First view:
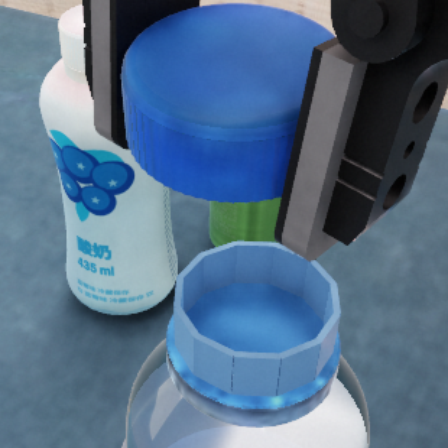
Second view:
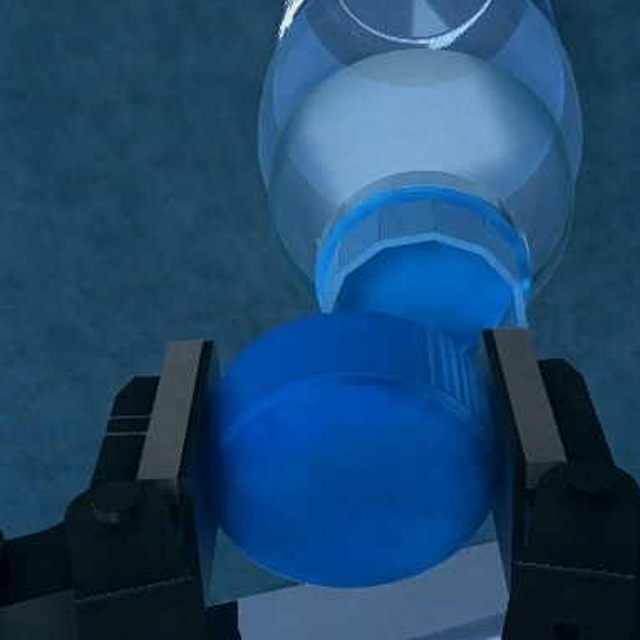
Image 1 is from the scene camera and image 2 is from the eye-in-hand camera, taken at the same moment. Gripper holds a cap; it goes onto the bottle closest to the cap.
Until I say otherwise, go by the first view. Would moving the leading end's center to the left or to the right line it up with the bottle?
Right
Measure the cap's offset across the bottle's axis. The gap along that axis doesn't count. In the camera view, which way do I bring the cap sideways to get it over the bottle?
To the right
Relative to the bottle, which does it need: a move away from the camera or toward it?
toward
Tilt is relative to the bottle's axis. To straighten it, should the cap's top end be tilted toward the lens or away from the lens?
Away from the lens, 5.9 degrees.
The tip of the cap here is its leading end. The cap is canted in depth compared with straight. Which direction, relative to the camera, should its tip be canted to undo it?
Toward the camera
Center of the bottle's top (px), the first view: x=256, y=294
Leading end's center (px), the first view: x=234, y=129
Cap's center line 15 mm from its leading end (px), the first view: x=237, y=58
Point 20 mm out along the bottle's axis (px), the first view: x=263, y=218
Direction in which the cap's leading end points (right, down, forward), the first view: [0.02, 0.67, 0.74]
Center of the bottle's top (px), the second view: x=424, y=323
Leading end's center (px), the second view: x=350, y=420
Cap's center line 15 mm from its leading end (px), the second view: x=354, y=494
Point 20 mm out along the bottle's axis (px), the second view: x=427, y=392
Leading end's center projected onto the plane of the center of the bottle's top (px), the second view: x=355, y=302
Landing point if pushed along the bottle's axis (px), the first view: x=228, y=259
